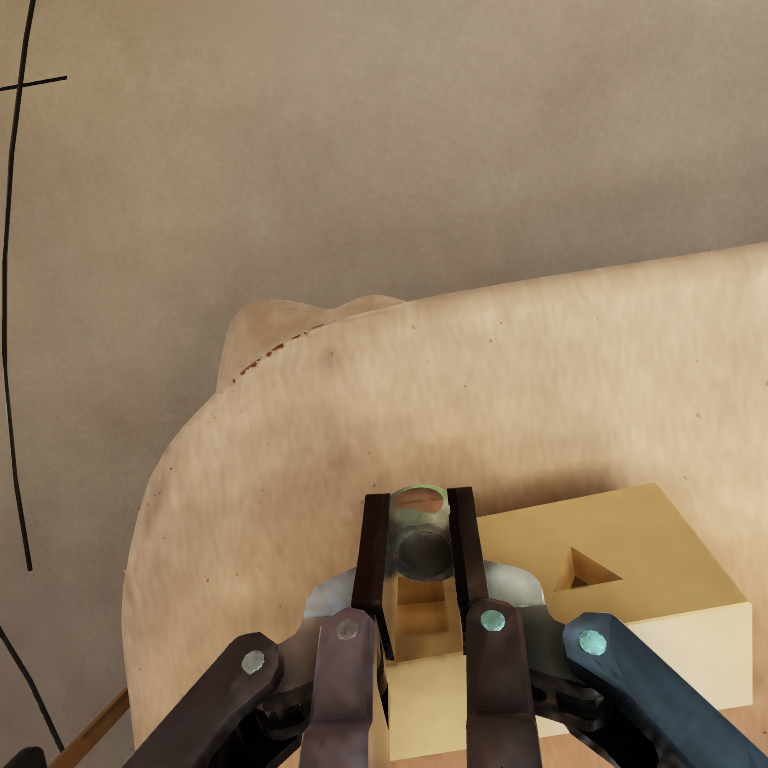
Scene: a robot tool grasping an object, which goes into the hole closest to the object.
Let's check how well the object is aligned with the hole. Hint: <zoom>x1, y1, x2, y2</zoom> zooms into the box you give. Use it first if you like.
<zoom>350, 430, 640, 720</zoom>
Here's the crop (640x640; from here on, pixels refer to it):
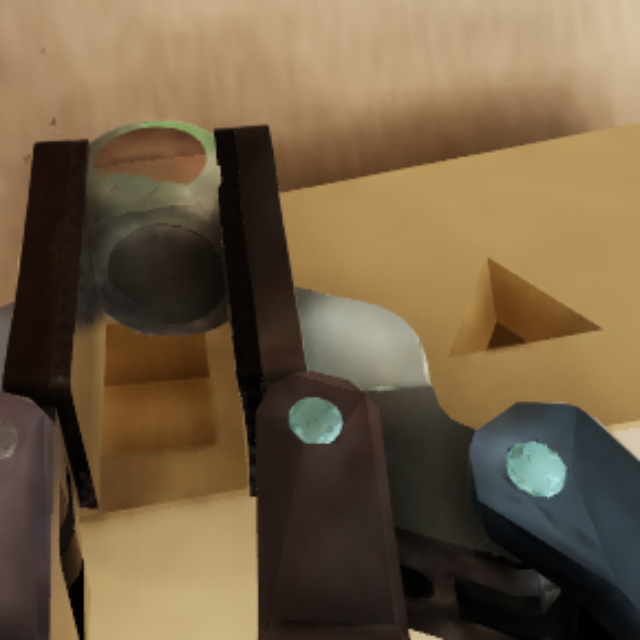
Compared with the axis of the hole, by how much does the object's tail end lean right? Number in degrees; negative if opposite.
1
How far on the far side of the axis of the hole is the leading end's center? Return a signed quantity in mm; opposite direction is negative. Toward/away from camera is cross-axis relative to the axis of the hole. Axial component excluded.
-2
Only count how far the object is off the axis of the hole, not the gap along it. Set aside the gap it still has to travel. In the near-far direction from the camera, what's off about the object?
It's too near the camera.
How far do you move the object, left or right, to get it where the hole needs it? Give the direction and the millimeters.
10 mm left
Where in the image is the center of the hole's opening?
(126, 383)
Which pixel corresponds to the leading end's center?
(176, 286)
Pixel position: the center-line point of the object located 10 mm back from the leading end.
(161, 222)
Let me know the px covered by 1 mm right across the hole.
7.6
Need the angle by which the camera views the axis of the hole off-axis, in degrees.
47
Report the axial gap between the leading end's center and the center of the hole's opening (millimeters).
14
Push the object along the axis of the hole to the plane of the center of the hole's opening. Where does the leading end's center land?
(200, 373)
